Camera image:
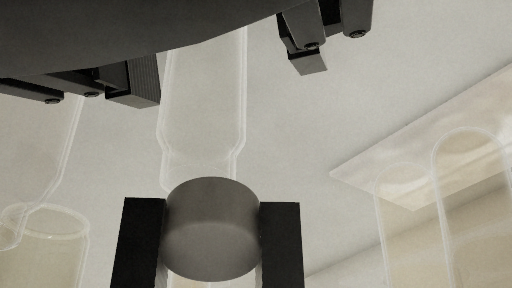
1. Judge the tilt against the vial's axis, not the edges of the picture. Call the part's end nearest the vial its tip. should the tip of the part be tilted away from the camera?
no

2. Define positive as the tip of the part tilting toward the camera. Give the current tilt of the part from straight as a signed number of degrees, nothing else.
-13

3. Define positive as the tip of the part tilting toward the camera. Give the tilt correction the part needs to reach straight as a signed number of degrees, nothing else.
13

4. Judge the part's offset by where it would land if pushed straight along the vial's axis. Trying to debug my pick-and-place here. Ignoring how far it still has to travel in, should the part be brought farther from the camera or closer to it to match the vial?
Closer

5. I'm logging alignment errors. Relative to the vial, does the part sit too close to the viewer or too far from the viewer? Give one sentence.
It sits too far from the viewer.

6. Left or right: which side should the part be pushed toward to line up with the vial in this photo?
left
